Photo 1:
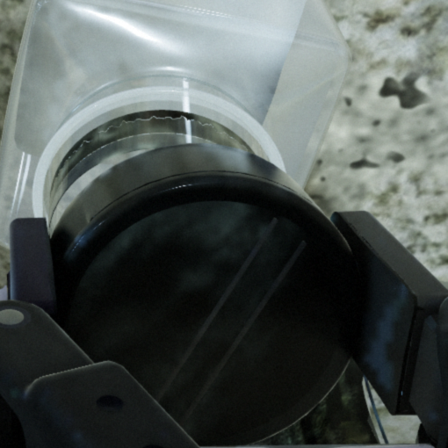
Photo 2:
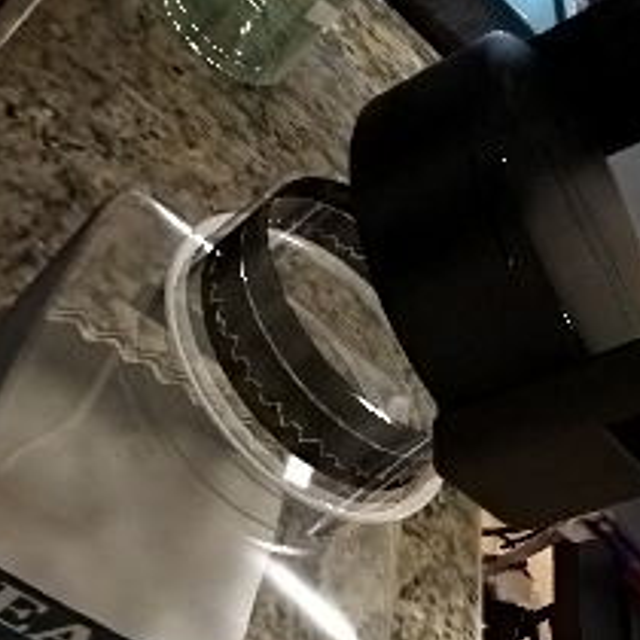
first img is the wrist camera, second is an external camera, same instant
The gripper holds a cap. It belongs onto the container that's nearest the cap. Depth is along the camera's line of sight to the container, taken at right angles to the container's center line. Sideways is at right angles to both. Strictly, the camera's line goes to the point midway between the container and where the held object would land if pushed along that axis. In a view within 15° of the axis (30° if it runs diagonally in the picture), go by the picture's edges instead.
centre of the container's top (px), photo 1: [159, 244]
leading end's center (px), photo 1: [184, 277]
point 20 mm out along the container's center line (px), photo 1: [162, 307]
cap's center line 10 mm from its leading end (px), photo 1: [194, 301]
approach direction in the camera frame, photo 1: [0.13, -0.56, 0.82]
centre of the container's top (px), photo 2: [391, 302]
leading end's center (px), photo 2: [464, 278]
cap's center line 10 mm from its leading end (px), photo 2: [527, 251]
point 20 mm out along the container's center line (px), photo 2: [490, 222]
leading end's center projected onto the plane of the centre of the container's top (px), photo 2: [401, 327]
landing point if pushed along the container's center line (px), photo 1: [180, 239]

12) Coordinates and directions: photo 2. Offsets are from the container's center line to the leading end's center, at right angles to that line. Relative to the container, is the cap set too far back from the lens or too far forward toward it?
Too far forward toward the lens, 2.5 mm.

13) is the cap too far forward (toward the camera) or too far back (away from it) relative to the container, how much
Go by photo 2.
too far forward, 2.5 mm

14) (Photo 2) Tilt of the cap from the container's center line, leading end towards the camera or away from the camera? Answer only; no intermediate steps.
towards

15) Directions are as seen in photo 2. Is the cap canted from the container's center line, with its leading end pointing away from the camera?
no

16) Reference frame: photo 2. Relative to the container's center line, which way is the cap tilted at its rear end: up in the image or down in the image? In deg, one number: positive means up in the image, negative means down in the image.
-14

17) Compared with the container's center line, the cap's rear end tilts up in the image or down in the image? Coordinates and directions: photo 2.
down

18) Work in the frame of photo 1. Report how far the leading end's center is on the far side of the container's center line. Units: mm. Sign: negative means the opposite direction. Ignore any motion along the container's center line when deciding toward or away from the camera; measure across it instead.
-1.1

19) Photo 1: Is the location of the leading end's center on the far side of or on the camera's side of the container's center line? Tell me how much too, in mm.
1.1 mm to the camera's side

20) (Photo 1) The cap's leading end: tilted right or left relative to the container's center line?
left

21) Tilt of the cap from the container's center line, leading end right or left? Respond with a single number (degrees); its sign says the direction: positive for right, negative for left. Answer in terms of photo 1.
-8
